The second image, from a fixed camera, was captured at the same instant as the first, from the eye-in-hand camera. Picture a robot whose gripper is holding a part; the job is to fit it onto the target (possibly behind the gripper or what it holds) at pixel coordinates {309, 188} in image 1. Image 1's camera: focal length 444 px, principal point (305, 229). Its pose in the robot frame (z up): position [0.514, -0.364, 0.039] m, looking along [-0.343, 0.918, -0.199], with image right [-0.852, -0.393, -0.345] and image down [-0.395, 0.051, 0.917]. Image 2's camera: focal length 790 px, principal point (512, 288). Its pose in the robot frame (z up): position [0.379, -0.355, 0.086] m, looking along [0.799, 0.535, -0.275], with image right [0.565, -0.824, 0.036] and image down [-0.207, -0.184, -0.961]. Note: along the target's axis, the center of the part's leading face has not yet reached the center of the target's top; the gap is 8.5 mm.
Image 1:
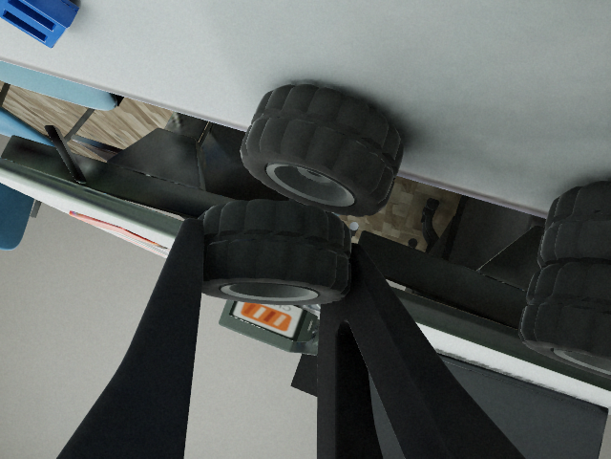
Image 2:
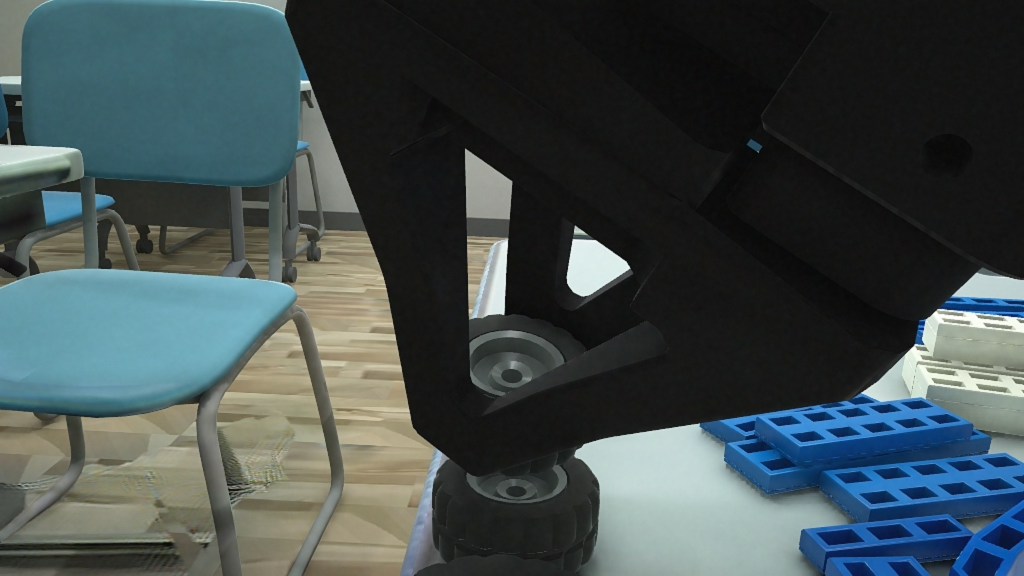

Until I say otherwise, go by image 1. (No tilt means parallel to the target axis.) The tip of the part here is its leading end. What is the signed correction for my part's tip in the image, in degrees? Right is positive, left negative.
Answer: 17°
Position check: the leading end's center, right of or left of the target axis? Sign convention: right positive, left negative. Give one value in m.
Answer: -0.004
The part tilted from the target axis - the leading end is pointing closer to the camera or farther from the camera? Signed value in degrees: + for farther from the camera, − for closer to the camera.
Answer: 8
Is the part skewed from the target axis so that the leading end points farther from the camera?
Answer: yes
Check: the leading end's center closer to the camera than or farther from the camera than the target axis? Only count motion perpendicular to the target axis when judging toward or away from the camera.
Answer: farther
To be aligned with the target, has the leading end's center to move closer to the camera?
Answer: yes
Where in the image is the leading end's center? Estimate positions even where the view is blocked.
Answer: (274, 224)
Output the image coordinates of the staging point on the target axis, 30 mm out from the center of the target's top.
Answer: (252, 337)
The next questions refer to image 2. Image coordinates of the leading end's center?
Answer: (507, 419)
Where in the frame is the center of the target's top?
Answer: (517, 474)
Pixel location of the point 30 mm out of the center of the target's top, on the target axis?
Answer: (523, 316)
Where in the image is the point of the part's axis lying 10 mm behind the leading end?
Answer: (511, 378)
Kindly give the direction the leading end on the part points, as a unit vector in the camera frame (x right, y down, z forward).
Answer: [-0.08, 0.82, 0.56]
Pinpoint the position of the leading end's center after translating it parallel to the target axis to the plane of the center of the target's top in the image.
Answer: (505, 461)
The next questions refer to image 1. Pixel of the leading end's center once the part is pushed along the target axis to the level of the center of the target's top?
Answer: (289, 185)
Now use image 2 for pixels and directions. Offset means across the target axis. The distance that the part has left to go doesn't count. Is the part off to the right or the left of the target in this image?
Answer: The left
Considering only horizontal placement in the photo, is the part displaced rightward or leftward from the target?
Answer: It's displaced leftward.
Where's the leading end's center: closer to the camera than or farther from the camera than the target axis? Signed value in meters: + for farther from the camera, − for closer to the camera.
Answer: 0.005
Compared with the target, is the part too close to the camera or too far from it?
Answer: Too far
